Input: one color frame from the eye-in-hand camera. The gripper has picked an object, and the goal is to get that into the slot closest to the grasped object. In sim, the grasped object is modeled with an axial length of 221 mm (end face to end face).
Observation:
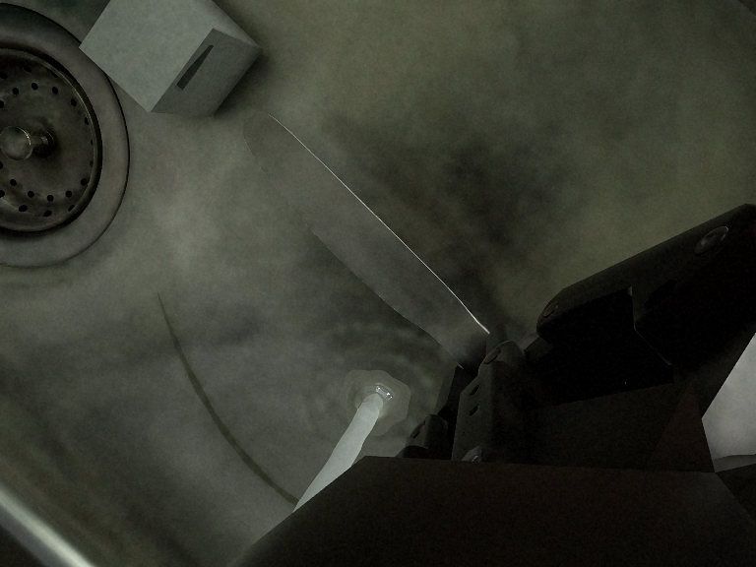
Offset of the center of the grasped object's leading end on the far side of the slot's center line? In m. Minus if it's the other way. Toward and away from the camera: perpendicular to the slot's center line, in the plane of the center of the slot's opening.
-0.0023

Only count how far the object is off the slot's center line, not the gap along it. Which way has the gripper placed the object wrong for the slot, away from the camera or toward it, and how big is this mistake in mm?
Toward the camera, 2.3 mm.

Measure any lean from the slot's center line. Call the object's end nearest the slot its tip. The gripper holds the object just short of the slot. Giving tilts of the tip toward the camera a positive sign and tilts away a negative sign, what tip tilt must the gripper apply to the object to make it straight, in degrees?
+11°

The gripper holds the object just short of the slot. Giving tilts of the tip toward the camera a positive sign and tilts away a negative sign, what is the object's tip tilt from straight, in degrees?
-11°

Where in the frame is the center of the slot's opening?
[193, 68]

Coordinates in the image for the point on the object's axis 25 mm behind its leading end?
[297, 170]

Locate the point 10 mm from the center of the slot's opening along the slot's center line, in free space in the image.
[216, 89]

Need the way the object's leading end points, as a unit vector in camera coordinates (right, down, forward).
[-0.70, -0.71, 0.11]

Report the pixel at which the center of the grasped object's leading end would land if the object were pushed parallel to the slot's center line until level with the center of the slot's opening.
[191, 66]
